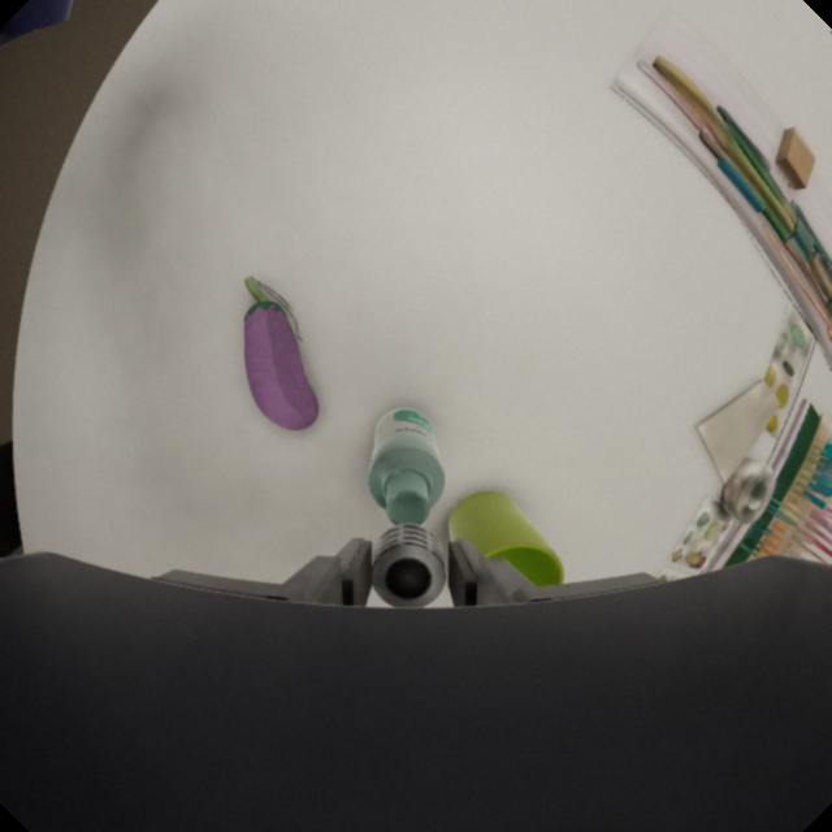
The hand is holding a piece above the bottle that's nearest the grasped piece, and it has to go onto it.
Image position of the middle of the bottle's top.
[408, 509]
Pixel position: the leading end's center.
[408, 555]
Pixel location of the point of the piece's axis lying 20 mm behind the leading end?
[408, 575]
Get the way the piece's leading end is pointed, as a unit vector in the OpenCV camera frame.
[-0.02, 0.00, 1.00]
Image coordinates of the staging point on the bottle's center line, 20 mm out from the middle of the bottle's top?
[409, 532]
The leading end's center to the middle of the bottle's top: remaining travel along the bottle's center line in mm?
29.7 mm
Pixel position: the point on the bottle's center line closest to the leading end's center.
[409, 545]
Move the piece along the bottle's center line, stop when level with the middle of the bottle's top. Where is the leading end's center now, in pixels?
[407, 518]
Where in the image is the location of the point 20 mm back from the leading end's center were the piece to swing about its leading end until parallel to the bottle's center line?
[409, 587]
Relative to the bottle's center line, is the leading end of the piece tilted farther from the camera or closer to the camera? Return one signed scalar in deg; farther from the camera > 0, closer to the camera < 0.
15
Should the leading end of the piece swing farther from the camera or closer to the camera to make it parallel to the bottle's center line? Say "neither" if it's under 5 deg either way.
Closer
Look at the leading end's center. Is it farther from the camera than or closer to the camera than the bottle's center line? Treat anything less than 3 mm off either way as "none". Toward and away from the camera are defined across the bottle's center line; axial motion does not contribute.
Farther
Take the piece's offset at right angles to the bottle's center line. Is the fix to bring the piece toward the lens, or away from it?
Toward the lens, 4.8 mm.
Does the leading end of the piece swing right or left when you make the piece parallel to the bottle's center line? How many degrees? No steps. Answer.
Left, 1 deg
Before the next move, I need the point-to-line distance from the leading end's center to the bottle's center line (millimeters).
4.8 mm
